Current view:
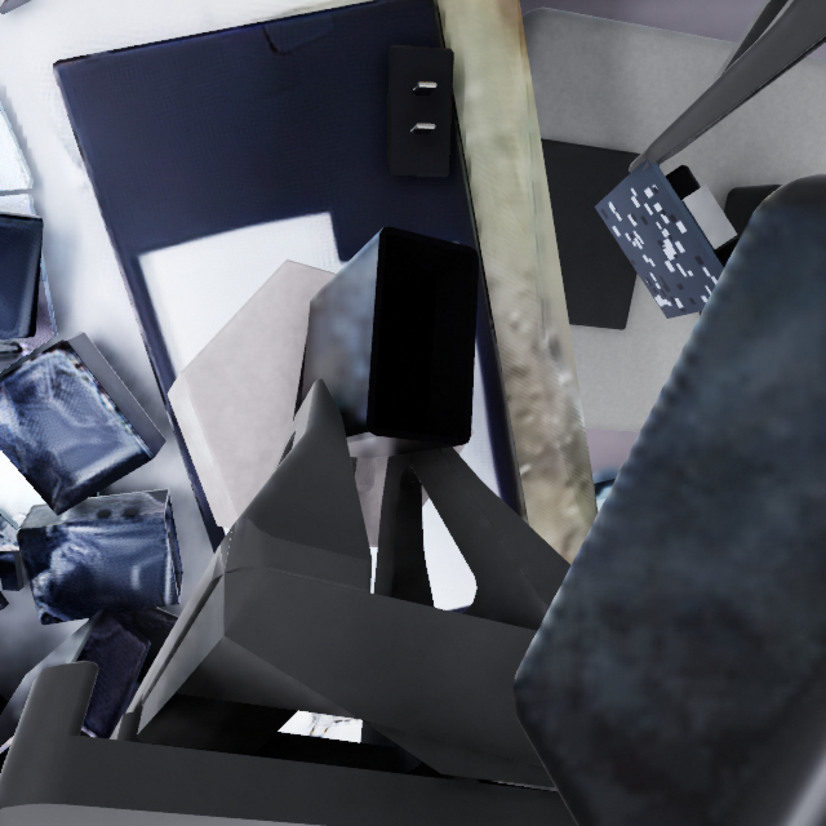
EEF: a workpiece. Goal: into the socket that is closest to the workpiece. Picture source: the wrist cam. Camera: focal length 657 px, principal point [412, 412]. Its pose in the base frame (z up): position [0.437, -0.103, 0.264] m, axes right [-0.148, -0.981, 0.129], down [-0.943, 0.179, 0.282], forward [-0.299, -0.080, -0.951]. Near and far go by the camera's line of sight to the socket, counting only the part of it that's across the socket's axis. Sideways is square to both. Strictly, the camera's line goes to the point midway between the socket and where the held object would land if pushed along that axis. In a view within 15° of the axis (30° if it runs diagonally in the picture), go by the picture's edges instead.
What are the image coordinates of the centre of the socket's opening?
[341, 405]
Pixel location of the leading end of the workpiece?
[344, 378]
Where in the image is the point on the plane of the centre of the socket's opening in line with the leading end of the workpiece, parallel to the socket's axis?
[342, 379]
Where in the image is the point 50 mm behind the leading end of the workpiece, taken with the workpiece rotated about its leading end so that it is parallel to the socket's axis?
[424, 338]
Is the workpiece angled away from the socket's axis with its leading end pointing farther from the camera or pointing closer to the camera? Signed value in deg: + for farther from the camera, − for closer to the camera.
0
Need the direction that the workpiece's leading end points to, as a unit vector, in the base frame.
[-0.32, 0.36, -0.88]
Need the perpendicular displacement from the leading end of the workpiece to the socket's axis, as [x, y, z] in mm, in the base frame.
[-6.5, 1.5, 3.0]
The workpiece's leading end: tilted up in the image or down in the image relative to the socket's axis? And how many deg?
0 degrees
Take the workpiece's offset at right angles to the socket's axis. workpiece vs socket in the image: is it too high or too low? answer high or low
high
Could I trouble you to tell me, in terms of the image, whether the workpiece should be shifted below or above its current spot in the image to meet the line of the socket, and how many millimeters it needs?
Below, 6.5 mm
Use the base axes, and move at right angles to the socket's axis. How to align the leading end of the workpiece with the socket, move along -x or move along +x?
-x
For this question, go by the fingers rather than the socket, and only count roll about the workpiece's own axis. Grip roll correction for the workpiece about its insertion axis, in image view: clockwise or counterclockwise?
clockwise
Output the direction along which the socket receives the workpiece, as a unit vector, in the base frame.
[-0.31, 0.36, -0.88]
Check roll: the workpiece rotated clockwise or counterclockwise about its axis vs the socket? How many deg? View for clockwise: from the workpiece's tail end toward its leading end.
counterclockwise, 4 degrees
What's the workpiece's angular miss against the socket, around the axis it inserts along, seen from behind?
4 degrees counterclockwise
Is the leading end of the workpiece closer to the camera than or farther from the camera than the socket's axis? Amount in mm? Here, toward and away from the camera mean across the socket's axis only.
farther, 3.4 mm
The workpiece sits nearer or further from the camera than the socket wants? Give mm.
Further, 3.4 mm.
